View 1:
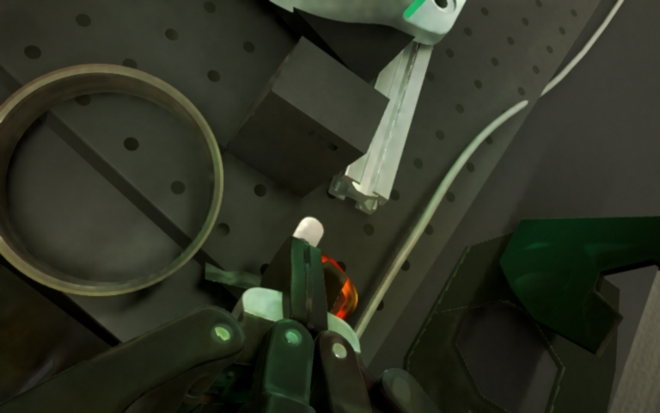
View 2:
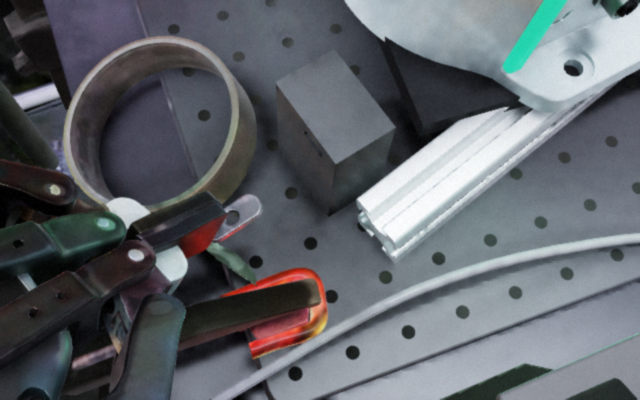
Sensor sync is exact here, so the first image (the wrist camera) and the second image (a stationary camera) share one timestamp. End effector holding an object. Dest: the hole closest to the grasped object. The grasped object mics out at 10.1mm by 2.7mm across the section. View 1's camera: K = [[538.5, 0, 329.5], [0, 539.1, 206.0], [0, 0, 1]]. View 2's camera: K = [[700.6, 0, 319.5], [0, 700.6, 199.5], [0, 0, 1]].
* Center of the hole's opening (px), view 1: [323, 141]
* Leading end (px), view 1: [316, 219]
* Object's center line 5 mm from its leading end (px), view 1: [309, 231]
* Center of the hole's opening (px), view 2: [313, 143]
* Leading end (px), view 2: [259, 200]
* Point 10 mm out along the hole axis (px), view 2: [291, 156]
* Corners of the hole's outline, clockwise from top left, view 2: [304, 129], [321, 153], [321, 157], [304, 134]
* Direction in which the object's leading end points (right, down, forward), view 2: [0.84, -0.54, 0.06]
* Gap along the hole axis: 3.0 cm
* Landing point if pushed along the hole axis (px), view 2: [327, 159]
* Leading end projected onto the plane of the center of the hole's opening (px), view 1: [346, 152]

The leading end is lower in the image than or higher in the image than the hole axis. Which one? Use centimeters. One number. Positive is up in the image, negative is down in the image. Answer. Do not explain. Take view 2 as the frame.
-0.8

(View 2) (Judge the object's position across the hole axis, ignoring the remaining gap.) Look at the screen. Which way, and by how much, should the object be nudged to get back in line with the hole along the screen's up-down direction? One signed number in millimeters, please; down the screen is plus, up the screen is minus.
-8 mm

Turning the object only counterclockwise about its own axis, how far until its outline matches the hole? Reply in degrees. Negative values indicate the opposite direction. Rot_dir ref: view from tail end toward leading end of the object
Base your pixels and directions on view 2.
-5

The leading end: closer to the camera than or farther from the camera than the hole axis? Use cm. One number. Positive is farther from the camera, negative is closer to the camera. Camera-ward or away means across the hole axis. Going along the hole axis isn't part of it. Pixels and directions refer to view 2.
-0.6

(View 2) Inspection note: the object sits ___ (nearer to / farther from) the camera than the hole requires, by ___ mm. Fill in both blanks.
Nearer to, 6 mm

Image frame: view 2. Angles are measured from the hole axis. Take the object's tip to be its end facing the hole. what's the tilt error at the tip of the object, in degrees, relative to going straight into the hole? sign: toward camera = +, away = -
+10°

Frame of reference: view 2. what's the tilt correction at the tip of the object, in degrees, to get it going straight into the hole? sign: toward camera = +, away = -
-10°

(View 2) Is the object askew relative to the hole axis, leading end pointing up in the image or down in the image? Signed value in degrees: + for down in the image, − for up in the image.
-1

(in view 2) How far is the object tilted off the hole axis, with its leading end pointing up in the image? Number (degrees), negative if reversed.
1

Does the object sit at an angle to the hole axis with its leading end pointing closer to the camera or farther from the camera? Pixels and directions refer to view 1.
Closer

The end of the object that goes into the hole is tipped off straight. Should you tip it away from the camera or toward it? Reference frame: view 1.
away
